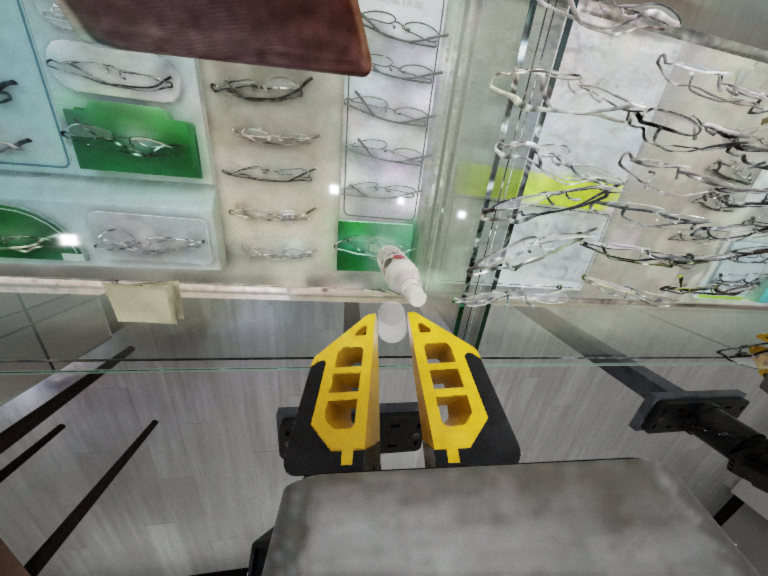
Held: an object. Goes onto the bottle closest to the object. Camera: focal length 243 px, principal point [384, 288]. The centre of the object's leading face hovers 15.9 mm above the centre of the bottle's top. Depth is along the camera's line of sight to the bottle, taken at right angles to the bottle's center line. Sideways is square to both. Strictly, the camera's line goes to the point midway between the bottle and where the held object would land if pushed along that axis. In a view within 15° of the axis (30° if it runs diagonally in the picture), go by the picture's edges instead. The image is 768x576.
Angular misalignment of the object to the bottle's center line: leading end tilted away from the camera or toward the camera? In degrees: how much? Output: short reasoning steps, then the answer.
Leading end at [391, 313]
20 mm back along its center line: [391, 326]
If it were straight, that would be at [397, 330]
The difference has a component of 5.7 px toward the camera
At about 1.6 px/mm, that's 5.7 / 1.6 = 3.6 mm
Its rear end leans asin(3.6 / 20) = 10° that way, so its leading end points away from the camera
So: Away, 10°
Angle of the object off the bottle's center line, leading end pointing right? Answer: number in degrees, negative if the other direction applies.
5
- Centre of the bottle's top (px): [418, 299]
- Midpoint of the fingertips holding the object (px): [390, 316]
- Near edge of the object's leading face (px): [385, 301]
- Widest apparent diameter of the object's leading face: 27 px
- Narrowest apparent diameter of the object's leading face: 25 px
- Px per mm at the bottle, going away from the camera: 1.3
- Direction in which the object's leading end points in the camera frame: [0.02, -0.25, 0.97]
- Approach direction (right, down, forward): [-0.14, -0.36, 0.92]
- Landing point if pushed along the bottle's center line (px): [387, 302]
